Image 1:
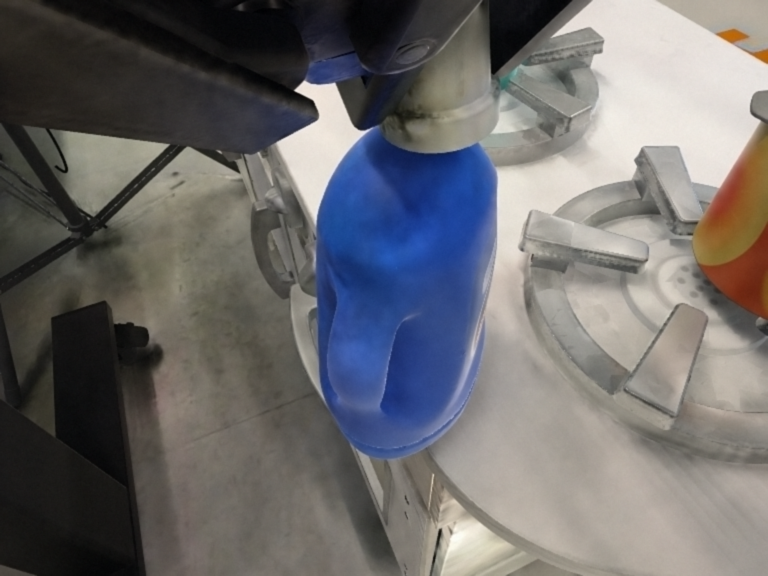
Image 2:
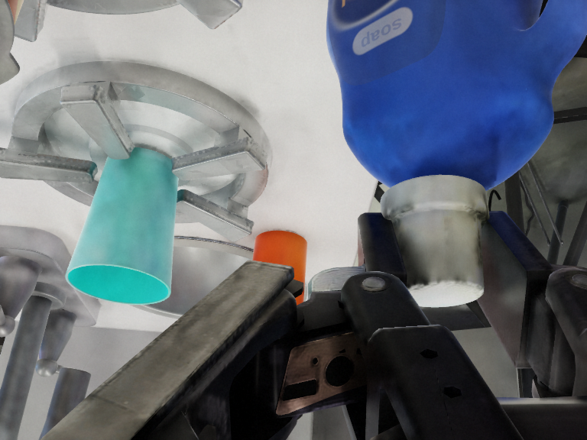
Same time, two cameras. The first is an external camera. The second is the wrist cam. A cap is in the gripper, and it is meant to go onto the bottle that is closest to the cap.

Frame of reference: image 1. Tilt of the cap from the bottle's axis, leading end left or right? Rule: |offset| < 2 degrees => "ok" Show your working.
Leading end at (437, 118)
10 mm back along its center line: (435, 73)
If it were straight, that would be at (440, 74)
The difference has a component of 4.6 px left
At about 5.12 px/mm, that's 4.6 / 5.12 = 0.9 mm
Its tail end leans asin(0.9 / 10) = 5° that way, so its leading end points right
Answer: right
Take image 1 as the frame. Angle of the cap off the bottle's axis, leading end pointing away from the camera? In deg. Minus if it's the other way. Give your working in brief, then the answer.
If it were straight, the cap would be seen about 56° from end-on
It's seen about 58° from end-on
Its tail end leans 58 - 56 = 2° farther from the camera, so its leading end points closer to the camera
Answer: -2
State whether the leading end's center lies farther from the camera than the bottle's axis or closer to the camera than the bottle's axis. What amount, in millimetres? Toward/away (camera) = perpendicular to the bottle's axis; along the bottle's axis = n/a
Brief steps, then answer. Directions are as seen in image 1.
Image 1: leading end at (437, 118), bottle at (406, 140)
Image 2: leading end at (432, 198), bottle at (455, 187)
Let g be the gap along the axis, d the offset away from image 1's camera, and s the offset to the right in image 1
s ≈ 6.4 mm
In image 1 it looks 4.4 mm out along the axis: 0.81 g + 0.59 d - 0.02 s = 4.4
In image 2 it looks -5.5 mm across the axis (right is positive): -0.68 d - 0.74 s = -5.5
Solving: g = 4.8 mm, d = 1.1 mm
Answer: farther, 1.1 mm
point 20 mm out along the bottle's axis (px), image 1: (407, 50)
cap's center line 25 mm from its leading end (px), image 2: (440, 296)
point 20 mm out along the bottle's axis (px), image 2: (459, 260)
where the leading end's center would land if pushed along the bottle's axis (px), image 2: (432, 181)
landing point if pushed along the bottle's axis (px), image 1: (436, 137)
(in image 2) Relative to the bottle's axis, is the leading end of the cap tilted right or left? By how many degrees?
left, 2 degrees
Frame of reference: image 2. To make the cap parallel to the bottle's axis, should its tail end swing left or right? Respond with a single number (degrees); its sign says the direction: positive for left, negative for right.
2
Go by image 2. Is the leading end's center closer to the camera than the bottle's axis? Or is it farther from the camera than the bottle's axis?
closer
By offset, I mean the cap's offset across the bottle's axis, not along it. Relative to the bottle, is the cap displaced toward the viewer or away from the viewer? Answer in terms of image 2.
Toward the viewer
